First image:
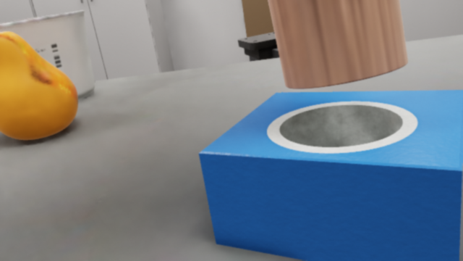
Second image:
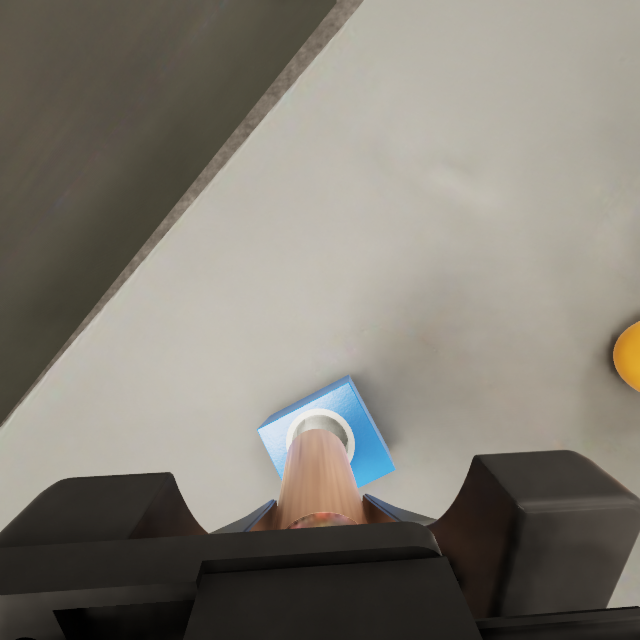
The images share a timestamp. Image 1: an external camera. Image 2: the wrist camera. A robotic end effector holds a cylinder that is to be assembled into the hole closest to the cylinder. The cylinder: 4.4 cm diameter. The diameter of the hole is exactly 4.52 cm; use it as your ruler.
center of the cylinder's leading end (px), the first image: (344, 73)
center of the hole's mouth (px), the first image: (338, 123)
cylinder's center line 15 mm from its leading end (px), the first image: (337, 33)
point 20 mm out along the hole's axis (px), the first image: (335, 72)
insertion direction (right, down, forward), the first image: [0.15, 0.93, 0.33]
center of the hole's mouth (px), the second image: (319, 443)
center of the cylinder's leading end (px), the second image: (316, 459)
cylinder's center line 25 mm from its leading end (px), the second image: (317, 476)
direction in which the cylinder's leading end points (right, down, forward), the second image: [-0.04, 0.05, 1.00]
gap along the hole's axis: 18 mm
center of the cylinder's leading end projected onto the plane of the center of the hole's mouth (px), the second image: (319, 448)
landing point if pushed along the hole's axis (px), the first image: (347, 120)
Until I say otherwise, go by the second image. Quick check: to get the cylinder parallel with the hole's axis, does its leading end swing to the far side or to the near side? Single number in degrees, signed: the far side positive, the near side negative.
-2.0
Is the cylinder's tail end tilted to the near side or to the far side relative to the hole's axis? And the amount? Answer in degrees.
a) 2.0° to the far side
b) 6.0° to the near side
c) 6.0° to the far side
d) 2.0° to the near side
d
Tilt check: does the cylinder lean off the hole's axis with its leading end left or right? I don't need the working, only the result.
left
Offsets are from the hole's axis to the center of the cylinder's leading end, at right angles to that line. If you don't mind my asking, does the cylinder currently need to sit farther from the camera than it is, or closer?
closer
